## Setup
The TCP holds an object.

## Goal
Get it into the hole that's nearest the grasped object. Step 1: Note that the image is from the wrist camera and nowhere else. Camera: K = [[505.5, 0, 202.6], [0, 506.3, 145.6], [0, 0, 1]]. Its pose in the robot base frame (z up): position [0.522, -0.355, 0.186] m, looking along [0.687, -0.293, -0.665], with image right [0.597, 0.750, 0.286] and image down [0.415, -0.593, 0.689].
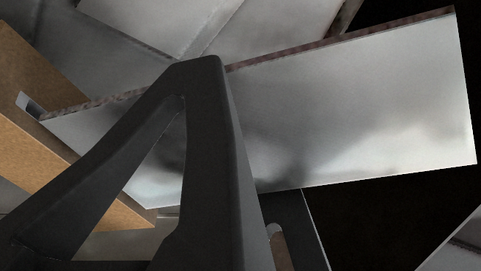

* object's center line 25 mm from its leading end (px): (161, 155)

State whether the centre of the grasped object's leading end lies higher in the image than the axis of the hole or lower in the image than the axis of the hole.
lower

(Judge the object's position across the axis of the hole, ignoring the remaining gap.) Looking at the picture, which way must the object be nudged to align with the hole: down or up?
Up
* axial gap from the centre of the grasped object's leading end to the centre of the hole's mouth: 2 mm
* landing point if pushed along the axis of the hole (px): (94, 168)

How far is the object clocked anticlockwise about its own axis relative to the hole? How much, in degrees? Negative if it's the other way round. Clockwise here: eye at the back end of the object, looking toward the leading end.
-1

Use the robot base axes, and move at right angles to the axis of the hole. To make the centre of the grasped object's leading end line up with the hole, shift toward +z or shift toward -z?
-z
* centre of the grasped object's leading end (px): (99, 167)
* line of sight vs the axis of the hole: 50 deg
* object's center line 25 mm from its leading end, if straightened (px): (160, 158)
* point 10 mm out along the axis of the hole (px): (114, 151)

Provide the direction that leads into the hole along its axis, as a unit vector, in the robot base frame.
[-0.14, -0.87, -0.47]

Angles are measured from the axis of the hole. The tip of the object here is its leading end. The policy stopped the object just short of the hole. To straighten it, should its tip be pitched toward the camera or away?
Its tip should be pitched away from the camera.

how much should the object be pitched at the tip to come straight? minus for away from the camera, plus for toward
-2°
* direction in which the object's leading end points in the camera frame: [-0.88, 0.17, 0.44]
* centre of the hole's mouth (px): (91, 155)

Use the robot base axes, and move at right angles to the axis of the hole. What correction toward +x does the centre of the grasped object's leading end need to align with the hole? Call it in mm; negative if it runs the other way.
-3
